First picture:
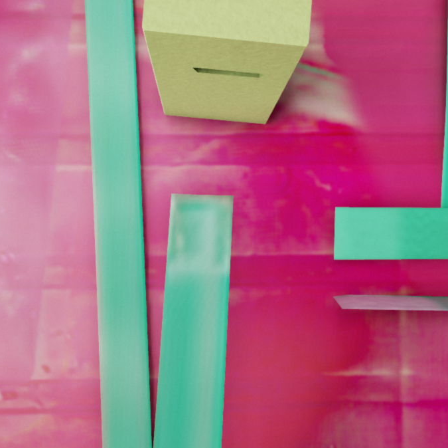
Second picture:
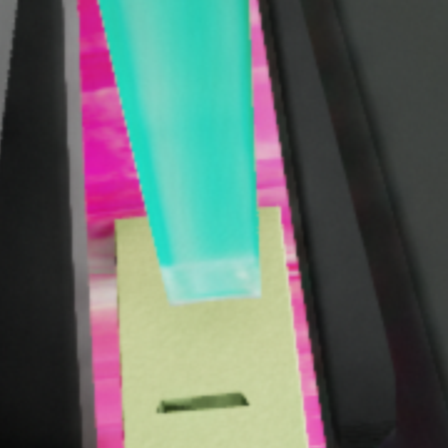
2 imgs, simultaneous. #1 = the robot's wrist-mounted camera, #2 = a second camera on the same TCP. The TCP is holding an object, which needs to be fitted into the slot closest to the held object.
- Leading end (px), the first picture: (202, 193)
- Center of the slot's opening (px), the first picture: (228, 73)
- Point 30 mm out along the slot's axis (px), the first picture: (218, 197)
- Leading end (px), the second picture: (215, 301)
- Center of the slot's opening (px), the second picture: (202, 402)
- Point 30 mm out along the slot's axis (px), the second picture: (193, 331)
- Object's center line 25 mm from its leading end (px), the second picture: (208, 248)
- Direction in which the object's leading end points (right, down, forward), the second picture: [0.03, 0.52, 0.85]
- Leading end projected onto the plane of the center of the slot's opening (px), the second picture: (220, 371)
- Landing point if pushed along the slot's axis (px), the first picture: (211, 80)
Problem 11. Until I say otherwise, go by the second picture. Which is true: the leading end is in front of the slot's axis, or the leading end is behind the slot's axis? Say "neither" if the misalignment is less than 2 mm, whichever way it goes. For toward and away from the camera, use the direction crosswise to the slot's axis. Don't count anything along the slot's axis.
Behind
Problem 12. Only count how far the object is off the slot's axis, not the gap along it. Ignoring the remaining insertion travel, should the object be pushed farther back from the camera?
No.
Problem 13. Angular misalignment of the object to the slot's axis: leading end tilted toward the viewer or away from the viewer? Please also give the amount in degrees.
Away, 9°
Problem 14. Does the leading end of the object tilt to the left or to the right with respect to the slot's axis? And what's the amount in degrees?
Right, 1°
